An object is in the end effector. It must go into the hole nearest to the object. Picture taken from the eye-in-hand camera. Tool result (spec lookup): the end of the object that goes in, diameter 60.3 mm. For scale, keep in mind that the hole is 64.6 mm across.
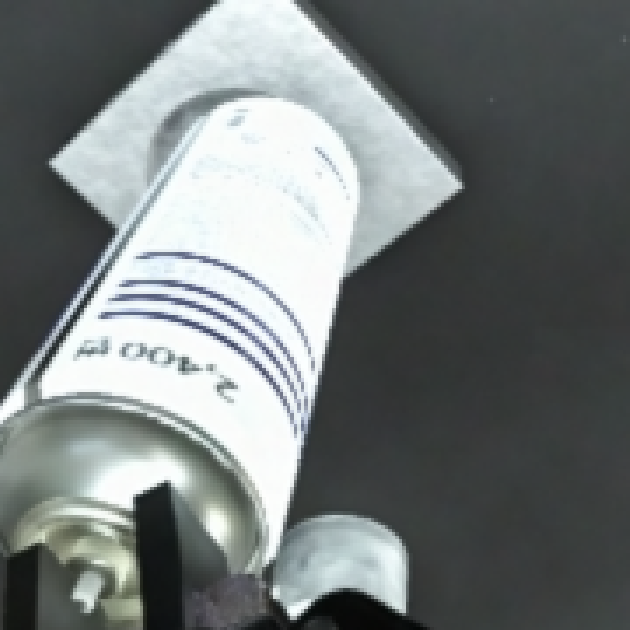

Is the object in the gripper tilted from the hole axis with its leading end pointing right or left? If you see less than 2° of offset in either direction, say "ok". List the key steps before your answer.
Leading end at (267, 181)
50 mm back along its center line: (237, 248)
If it were straight, that would be at (248, 253)
The difference has a component of 11.2 px left
At about 3.55 px/mm, that's 11.2 / 3.55 = 3.2 mm
Its tail end leans asin(3.2 / 50) = 4° that way, so its leading end points right
So: Right

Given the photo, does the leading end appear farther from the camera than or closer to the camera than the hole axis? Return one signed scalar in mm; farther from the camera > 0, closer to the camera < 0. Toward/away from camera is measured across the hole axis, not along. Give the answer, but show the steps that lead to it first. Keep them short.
Leading end at (267, 181), hole at (239, 178)
Gap along the axis ≈ 11.4 mm
Pushed straight in, it lands at (270, 167)
Its miss has a component of 19.6 px closer to the camera
Scale that way ≈ 2.71 px/mm
Offset = 19.6 / 2.71 = 7.2 mm
So: -7.2

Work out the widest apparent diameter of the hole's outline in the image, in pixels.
191 px

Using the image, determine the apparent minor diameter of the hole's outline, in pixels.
172 px

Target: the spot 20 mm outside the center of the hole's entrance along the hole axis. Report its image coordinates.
(230, 203)
